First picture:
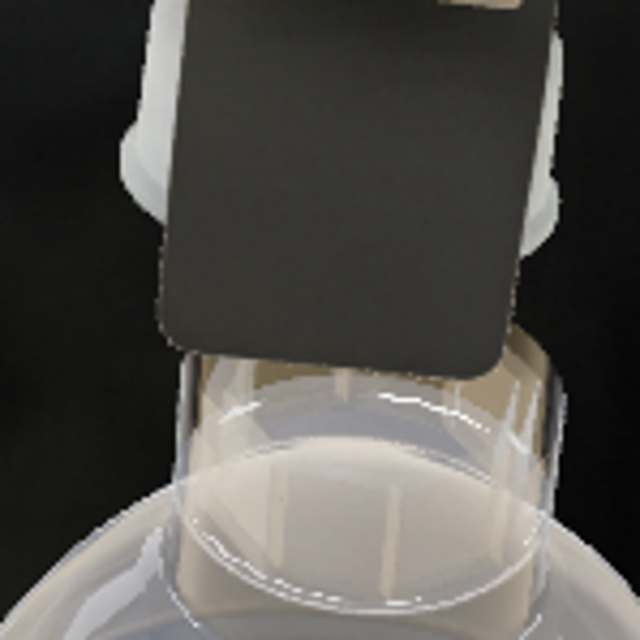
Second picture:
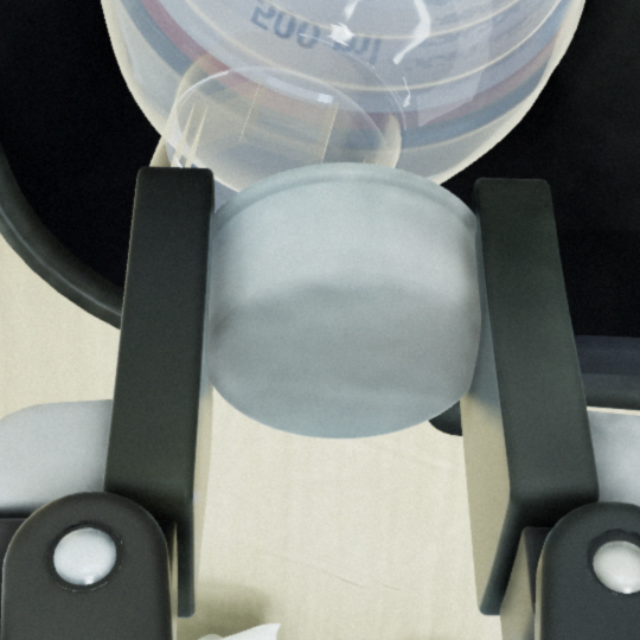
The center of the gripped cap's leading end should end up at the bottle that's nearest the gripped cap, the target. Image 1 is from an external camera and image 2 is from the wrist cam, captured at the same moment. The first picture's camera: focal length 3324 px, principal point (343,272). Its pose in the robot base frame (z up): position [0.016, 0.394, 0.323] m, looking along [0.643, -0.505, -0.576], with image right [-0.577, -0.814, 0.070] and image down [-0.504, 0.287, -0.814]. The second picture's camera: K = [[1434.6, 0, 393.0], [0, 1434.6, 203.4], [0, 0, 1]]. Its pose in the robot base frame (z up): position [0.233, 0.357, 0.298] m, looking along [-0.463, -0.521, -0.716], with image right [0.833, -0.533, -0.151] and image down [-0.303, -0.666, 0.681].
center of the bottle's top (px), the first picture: (373,385)
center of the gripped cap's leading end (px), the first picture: (338,188)
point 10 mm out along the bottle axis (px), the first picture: (385,259)
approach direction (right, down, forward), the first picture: [-0.07, 0.81, 0.58]
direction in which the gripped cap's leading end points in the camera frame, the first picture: [-0.12, 0.91, 0.40]
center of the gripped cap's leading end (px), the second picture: (342,264)
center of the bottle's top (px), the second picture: (260,213)
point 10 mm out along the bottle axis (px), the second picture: (239,281)
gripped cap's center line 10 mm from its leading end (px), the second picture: (344,344)
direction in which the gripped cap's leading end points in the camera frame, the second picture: [-0.04, -0.73, 0.68]
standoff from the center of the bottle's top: 8 mm
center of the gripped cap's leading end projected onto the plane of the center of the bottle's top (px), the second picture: (356,206)
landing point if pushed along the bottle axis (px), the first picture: (330,291)
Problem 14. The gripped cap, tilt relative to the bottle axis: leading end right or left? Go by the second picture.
left
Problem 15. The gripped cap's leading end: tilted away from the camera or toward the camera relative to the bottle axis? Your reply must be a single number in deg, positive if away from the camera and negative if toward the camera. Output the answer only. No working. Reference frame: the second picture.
-0.7
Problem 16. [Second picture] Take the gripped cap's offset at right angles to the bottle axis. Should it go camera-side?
No.
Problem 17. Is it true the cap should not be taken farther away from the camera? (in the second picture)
No
